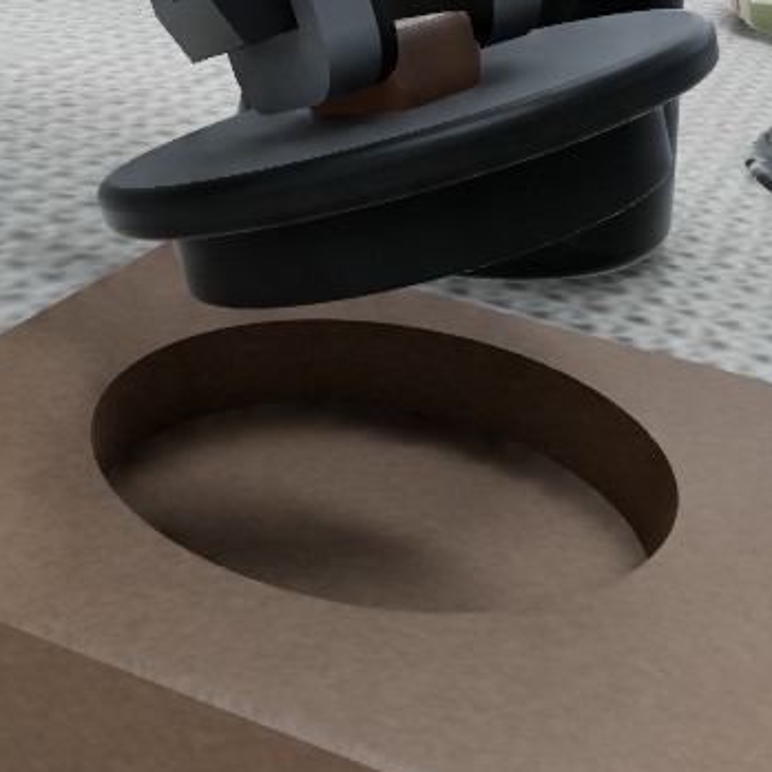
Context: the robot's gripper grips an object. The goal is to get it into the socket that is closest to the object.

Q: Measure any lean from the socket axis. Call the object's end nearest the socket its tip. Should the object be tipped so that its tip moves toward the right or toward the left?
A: Its tip should move toward the left.

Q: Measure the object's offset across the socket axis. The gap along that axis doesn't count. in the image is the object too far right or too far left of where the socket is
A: too far right

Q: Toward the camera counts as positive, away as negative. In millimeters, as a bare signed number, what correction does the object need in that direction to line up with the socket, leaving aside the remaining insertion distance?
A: 2.7

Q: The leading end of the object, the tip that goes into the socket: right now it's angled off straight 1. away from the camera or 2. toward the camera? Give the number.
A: 2

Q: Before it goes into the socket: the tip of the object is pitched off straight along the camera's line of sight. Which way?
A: Toward the lens
